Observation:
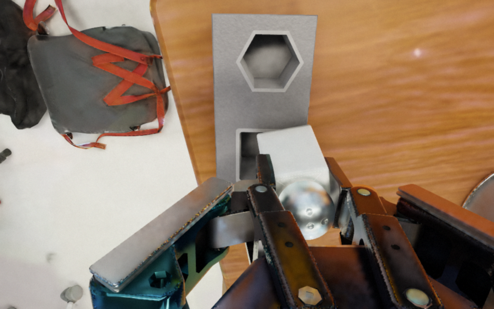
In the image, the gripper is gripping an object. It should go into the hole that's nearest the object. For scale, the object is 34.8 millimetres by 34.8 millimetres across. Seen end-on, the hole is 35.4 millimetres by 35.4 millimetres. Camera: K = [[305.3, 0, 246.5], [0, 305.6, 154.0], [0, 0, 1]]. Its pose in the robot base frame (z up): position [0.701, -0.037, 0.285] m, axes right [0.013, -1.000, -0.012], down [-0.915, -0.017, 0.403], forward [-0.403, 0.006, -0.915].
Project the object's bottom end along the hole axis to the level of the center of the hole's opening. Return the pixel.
(286, 151)
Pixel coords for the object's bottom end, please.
(286, 153)
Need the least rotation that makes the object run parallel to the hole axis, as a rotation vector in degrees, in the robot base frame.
[-1, -1, 0]
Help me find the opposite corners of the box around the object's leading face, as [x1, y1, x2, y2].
[256, 123, 315, 180]
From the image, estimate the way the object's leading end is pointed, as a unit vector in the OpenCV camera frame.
[-0.01, -0.39, 0.92]
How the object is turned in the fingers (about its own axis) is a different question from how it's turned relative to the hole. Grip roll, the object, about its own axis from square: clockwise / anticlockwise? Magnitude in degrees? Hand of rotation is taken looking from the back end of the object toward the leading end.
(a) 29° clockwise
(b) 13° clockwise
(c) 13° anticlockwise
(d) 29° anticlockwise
c
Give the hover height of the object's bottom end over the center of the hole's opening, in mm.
2.4 mm
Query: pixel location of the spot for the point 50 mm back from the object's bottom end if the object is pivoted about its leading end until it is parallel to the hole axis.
(297, 192)
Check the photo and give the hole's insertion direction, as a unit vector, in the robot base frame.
[0.00, 0.00, -1.00]
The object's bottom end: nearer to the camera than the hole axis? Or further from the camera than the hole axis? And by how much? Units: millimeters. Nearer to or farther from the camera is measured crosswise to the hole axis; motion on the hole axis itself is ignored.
Nearer, 1.3 mm
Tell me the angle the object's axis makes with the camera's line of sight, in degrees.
24°
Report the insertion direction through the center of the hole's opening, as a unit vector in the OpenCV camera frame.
[0.01, -0.40, 0.92]
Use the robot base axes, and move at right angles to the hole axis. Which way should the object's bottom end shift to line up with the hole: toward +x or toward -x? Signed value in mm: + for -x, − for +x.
4.3
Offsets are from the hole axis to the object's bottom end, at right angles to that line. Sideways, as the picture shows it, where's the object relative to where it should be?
Too far right
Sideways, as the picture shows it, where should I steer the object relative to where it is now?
Further left
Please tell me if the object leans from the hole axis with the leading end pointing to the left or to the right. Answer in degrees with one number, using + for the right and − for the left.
-1
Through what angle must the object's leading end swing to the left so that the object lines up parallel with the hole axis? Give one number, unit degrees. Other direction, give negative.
-1
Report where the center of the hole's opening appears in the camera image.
(265, 157)
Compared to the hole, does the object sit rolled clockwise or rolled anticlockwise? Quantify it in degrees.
Anticlockwise, 11°
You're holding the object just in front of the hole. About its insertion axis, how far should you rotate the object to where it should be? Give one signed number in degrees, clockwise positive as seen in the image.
+11°
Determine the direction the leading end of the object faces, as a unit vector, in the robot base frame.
[-0.01, 0.02, -1.00]
